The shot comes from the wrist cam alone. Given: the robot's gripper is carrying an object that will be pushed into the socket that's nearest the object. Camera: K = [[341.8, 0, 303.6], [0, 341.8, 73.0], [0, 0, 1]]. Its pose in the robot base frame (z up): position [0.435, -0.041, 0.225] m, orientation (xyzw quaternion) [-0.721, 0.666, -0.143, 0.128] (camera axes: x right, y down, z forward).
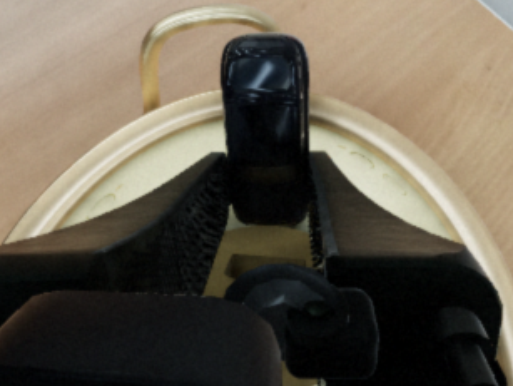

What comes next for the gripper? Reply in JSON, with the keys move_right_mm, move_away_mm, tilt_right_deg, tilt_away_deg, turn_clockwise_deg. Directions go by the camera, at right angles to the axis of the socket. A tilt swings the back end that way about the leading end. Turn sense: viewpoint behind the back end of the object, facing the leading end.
{"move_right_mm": -0.8, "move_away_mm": 0.2, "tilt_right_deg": 6, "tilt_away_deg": 11, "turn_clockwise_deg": 0}

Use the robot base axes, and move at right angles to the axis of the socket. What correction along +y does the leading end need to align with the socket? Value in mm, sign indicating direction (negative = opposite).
0.8

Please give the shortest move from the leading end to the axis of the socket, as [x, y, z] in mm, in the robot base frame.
[0.1, 0.8, -0.1]

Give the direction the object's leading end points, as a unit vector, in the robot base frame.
[-0.80, -0.09, -0.59]
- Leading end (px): (272, 221)
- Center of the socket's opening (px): (266, 268)
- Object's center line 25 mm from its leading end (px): (269, 159)
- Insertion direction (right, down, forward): [-0.08, 1.00, 0.05]
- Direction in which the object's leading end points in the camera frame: [0.01, 0.97, 0.25]
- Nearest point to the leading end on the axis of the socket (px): (270, 221)
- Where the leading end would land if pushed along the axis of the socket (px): (268, 269)
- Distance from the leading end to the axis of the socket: 0.8 mm
